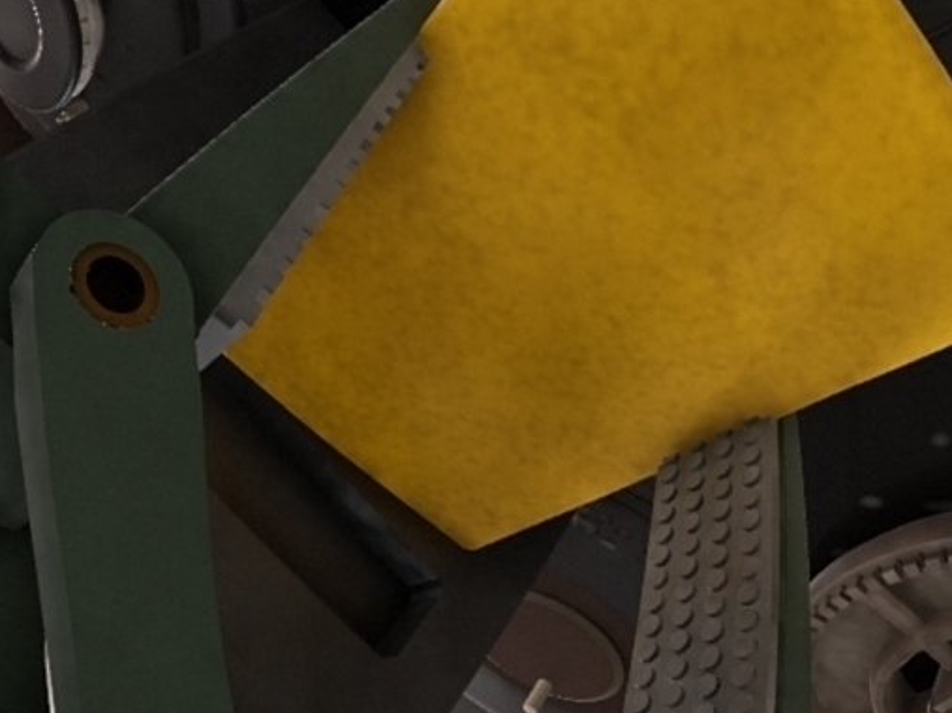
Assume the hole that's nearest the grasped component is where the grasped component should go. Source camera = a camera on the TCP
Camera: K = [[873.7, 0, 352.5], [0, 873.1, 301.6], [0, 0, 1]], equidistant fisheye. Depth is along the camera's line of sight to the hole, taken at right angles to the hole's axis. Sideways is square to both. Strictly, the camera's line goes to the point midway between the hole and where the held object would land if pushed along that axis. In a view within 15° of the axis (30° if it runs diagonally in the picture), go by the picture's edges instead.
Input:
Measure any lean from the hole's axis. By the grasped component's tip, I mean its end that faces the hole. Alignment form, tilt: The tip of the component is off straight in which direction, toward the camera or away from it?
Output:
The tip is off straight by 8° toward the camera.

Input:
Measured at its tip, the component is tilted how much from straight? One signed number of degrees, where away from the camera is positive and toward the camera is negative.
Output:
-8°

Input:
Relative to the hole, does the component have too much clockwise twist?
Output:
No.

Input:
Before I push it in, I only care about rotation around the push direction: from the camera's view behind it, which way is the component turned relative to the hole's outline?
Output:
Counterclockwise

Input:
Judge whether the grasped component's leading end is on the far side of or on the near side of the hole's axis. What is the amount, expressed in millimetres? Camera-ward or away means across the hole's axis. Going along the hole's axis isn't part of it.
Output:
Far side, 18.2 mm

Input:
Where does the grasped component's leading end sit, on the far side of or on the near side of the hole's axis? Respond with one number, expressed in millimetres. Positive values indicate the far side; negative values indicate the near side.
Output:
18.2

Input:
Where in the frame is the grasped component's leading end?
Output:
(335, 399)

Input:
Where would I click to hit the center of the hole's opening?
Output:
(271, 474)

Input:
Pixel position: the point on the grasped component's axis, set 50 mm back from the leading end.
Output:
(526, 281)

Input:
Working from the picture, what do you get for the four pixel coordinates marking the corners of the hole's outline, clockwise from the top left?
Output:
(77, 340), (160, 275), (447, 586), (388, 668)

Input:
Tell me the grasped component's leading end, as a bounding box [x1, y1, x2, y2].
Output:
[147, 230, 490, 557]

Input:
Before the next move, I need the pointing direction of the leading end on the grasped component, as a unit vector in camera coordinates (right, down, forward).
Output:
[-0.59, 0.44, 0.68]

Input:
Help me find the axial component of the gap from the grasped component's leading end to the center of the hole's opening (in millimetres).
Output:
4.0 mm

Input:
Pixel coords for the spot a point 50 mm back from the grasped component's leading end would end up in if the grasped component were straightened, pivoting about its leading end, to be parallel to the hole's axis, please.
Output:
(498, 291)

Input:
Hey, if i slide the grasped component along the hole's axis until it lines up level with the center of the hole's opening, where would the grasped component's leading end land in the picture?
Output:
(326, 406)
